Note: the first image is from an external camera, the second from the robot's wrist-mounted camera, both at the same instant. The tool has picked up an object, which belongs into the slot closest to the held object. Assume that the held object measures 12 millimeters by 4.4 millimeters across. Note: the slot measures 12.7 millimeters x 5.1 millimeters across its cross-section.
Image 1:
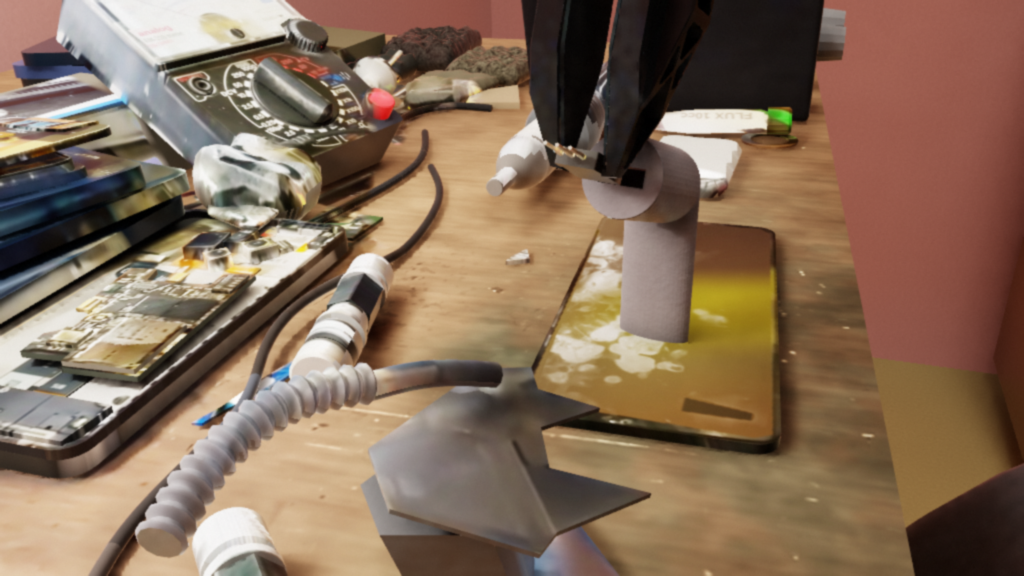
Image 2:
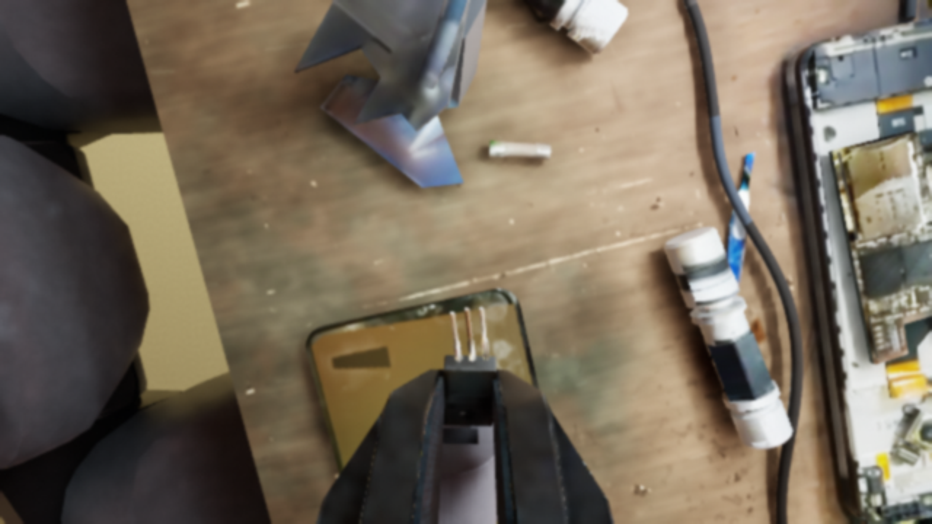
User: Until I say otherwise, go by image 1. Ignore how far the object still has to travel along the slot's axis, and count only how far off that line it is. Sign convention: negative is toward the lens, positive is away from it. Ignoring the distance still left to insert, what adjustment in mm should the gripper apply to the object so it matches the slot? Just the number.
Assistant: -4
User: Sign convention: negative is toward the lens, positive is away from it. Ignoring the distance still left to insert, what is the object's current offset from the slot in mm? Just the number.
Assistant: 4
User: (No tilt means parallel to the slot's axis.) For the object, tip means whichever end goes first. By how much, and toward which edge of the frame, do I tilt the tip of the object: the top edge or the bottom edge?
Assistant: 9° toward the top edge
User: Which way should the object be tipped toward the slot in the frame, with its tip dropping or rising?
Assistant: rising
